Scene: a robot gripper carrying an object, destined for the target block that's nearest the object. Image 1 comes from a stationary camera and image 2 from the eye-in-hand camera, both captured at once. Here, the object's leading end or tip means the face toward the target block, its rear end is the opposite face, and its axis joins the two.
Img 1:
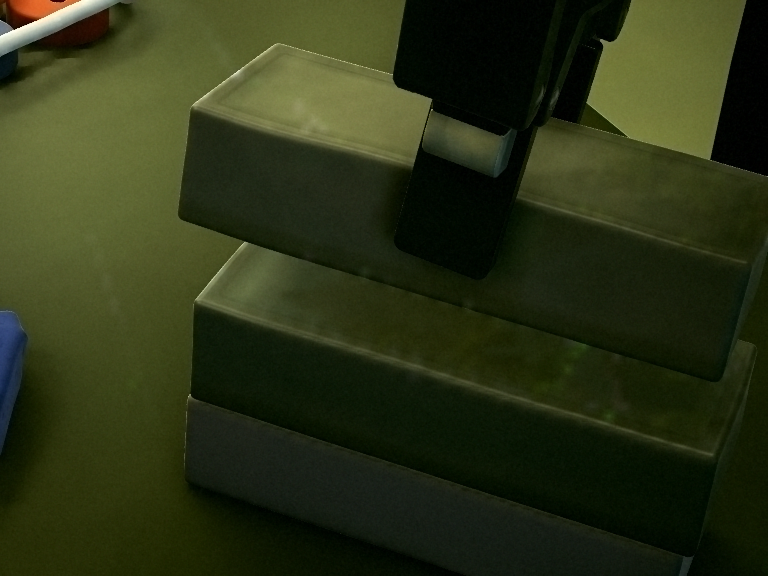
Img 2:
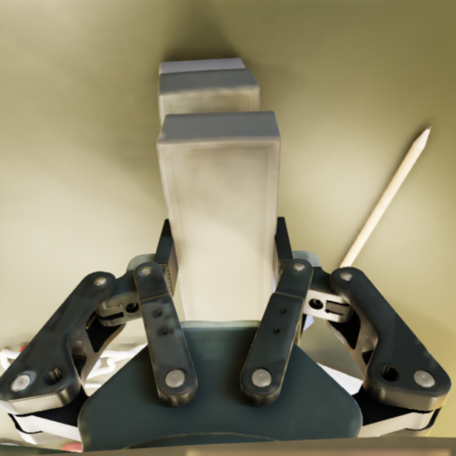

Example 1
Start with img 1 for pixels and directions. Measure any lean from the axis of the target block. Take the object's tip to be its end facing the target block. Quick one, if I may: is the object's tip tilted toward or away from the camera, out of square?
Toward

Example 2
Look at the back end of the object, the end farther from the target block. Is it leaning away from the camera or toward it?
Away

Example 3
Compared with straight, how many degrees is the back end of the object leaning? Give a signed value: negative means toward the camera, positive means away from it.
+6°

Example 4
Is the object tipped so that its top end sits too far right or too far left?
right

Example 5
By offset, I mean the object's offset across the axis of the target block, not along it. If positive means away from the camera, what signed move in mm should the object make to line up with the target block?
+3 mm

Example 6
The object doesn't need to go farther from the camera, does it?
Yes, it does.

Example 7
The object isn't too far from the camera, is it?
No, it isn't.

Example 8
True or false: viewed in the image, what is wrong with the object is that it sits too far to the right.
False

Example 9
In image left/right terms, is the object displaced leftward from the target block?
Yes
